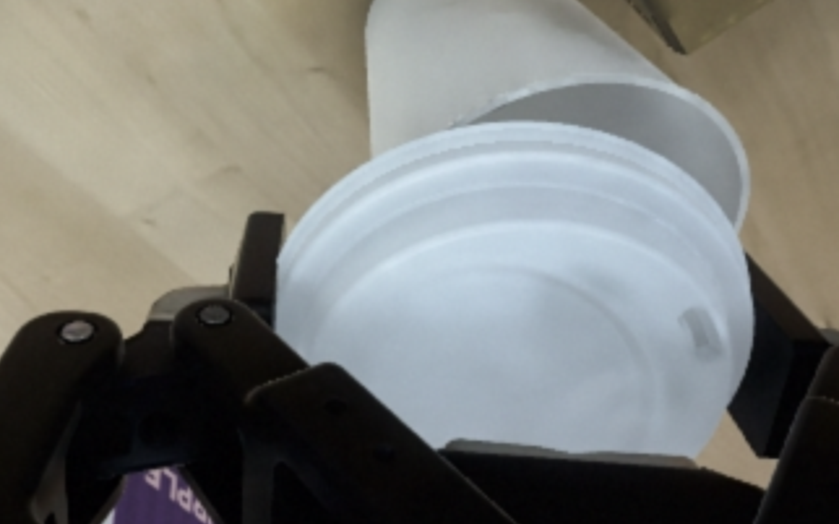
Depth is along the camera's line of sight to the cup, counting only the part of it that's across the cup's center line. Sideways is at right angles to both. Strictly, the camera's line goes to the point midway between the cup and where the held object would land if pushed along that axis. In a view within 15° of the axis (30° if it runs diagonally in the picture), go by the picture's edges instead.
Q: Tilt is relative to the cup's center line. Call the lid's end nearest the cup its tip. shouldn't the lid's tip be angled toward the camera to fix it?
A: yes
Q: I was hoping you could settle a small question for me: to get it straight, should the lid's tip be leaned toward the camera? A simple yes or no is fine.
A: Yes
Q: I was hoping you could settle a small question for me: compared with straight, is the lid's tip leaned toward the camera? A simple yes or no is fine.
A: No
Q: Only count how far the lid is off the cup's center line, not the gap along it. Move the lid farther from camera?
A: Yes
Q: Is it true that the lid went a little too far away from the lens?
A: No
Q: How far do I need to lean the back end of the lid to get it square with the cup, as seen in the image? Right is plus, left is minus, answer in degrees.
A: 4°
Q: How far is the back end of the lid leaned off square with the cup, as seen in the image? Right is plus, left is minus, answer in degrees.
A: -4°
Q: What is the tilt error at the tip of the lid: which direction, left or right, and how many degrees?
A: Right, 4°
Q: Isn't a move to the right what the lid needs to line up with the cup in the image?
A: Yes
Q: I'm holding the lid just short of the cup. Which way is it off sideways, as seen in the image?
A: Left.
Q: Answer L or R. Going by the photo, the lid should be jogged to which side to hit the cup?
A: R
